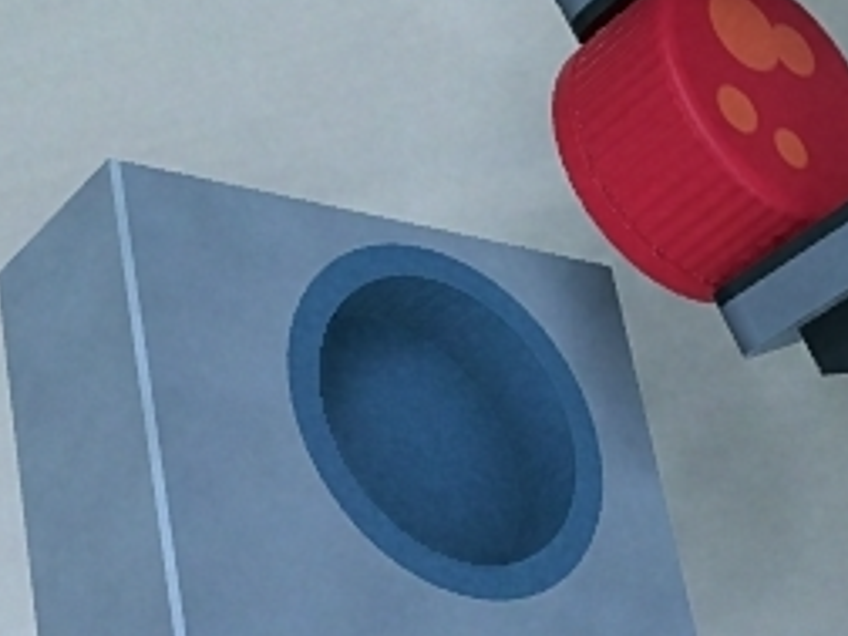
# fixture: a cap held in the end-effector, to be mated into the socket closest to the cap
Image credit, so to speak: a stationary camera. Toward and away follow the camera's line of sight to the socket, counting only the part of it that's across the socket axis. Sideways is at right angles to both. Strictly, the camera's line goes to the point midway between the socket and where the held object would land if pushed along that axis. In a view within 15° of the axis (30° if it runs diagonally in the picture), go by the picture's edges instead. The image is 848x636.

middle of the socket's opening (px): [452, 417]
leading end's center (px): [665, 172]
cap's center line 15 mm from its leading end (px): [774, 90]
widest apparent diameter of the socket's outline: 319 px
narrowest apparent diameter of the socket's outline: 218 px
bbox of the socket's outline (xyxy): [319, 275, 575, 565]
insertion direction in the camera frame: [-0.58, 0.39, 0.71]
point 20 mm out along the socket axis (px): [577, 329]
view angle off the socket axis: 47°
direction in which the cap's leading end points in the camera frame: [-0.59, 0.40, 0.70]
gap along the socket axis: 27.3 mm
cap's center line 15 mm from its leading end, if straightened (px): [773, 91]
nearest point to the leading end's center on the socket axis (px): [627, 293]
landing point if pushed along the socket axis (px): [495, 300]
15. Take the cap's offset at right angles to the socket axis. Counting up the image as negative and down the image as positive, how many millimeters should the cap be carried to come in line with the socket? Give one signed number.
+7.2 mm
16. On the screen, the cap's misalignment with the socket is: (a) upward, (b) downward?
(a) upward
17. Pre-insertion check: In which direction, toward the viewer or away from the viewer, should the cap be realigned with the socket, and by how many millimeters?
Toward the viewer, 16.3 mm
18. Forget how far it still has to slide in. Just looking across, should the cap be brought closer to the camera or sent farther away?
closer
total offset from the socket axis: 17.8 mm
